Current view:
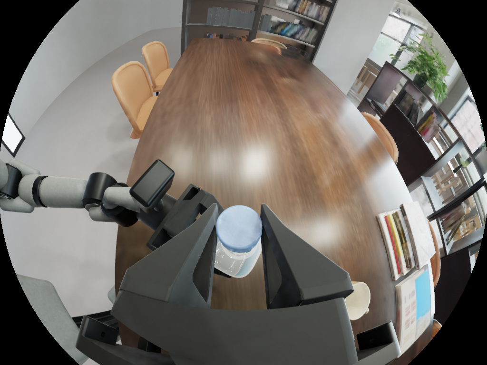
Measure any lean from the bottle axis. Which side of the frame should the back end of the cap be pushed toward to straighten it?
Right
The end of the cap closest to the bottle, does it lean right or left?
It leans right.
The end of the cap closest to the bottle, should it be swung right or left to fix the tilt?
It should be swung left.
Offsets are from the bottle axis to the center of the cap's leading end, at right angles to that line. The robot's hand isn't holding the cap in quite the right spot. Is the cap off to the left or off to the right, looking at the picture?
It's off to the left.
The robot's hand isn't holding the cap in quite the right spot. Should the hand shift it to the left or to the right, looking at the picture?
It should shift it to the right.
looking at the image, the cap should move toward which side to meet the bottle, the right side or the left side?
the right side
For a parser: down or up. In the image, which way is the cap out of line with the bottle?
up
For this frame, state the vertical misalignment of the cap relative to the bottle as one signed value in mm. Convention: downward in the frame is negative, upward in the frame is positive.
+1.6 mm
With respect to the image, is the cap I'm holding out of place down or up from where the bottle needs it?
up
